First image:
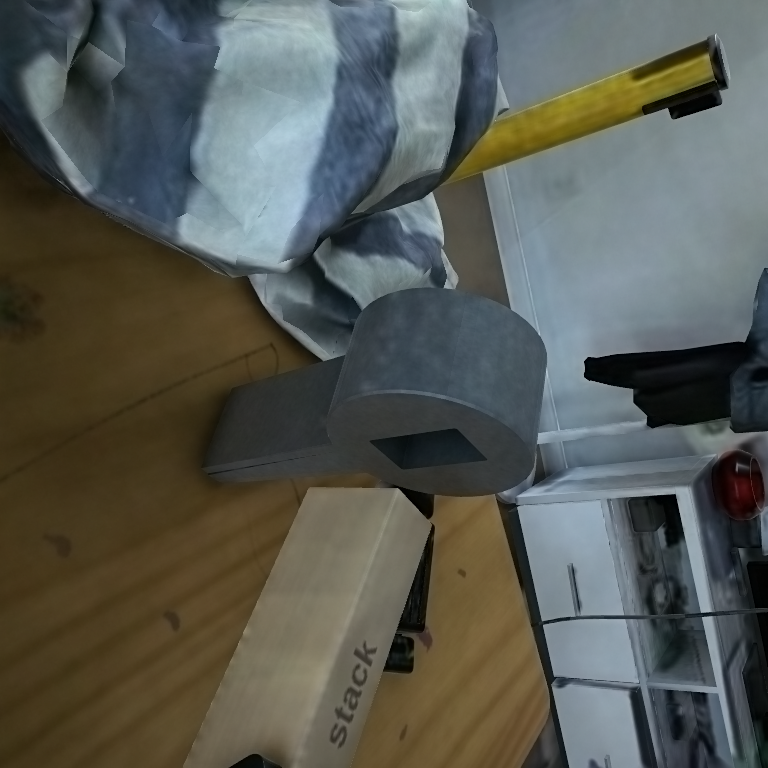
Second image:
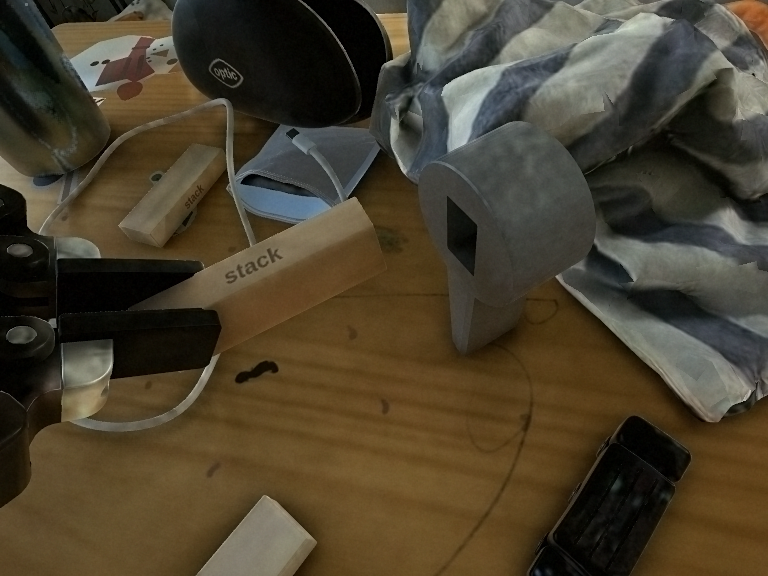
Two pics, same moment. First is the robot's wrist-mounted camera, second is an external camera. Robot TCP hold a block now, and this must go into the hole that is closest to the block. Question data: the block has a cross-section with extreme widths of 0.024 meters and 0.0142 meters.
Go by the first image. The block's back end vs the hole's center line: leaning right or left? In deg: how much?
left, 7.1 deg
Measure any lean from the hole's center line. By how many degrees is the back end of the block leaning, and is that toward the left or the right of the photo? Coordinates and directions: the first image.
7.1°, toward the left.
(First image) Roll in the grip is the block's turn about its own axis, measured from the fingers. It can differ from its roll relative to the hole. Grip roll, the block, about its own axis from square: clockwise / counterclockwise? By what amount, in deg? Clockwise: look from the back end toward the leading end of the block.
counterclockwise, 0.3 deg
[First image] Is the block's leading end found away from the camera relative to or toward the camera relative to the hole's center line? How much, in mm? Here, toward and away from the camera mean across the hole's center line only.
toward, 13.9 mm
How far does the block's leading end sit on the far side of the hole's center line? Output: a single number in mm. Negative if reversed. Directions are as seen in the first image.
-13.9
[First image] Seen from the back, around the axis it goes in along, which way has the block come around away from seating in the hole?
Clockwise
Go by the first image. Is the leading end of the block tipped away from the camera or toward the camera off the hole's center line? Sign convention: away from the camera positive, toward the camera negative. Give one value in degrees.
1.4
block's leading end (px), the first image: (369, 504)
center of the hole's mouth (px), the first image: (427, 450)
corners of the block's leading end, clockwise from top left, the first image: (308, 485), (399, 486), (433, 524), (344, 519)
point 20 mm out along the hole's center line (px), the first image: (411, 527)
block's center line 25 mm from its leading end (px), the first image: (324, 618)
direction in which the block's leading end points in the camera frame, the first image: [0.33, -0.78, 0.53]
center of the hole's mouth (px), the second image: (460, 237)
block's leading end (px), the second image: (372, 234)
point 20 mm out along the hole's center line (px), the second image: (407, 267)
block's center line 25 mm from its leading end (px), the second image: (302, 268)
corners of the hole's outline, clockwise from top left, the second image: (446, 195), (477, 225), (473, 276), (447, 247)
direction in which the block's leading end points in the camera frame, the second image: [0.89, -0.45, 0.08]
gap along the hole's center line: 22.5 mm
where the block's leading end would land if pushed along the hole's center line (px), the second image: (430, 203)
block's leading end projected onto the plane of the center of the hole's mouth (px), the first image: (392, 413)
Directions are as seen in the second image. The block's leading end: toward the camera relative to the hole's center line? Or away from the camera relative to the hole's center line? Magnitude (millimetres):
away, 9.3 mm
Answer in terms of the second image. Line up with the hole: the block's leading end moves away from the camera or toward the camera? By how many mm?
toward, 9.3 mm
